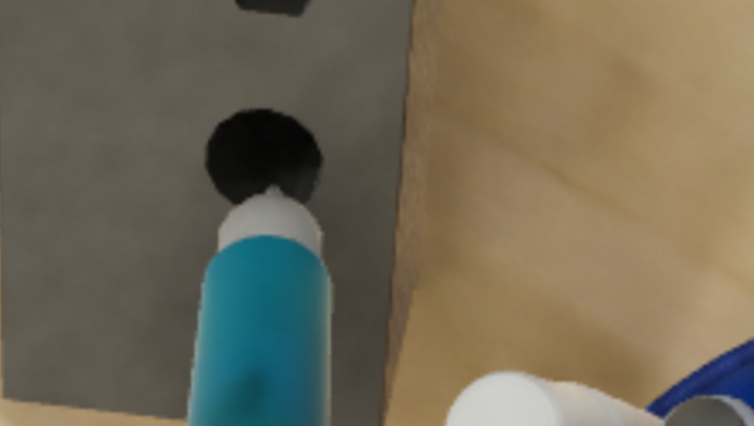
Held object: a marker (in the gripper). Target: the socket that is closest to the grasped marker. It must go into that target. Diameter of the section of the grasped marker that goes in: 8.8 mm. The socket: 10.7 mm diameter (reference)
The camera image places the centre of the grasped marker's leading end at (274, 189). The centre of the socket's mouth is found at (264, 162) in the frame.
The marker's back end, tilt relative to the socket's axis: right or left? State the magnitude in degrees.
8 deg right
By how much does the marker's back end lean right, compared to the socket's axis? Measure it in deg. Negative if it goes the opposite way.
8
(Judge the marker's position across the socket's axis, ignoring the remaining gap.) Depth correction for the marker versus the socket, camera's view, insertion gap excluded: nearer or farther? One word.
farther
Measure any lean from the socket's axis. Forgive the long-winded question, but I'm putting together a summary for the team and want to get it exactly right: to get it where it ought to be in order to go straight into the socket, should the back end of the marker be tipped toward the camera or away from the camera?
Toward
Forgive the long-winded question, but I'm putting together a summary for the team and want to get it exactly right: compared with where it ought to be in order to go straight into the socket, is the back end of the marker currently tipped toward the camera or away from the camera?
Away
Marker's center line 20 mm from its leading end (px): (265, 324)
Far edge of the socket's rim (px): (247, 211)
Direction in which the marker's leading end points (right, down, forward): [-0.02, -0.61, 0.79]
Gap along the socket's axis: 5 mm
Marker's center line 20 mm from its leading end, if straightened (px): (235, 303)
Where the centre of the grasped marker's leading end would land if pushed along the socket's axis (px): (283, 162)
